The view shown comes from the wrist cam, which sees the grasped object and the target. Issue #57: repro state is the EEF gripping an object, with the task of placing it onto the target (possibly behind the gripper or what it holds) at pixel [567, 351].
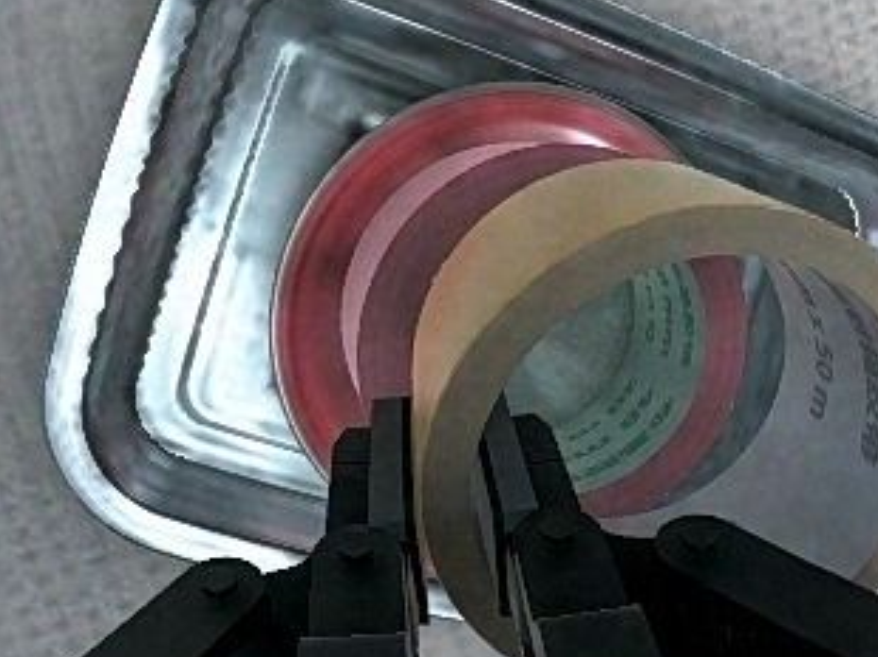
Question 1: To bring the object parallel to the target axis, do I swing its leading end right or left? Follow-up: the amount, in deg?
8.5° left
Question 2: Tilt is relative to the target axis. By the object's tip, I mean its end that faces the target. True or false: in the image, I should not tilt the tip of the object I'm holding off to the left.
False
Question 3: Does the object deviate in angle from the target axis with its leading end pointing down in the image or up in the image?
Up
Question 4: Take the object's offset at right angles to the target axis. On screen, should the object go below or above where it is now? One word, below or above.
below
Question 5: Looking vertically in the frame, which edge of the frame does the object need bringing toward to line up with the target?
The bottom edge
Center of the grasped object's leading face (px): (624, 366)
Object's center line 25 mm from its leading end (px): (656, 410)
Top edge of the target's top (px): (567, 141)
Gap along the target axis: 25.7 mm
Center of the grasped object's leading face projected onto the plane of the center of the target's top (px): (583, 342)
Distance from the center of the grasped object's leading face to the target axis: 4.5 mm
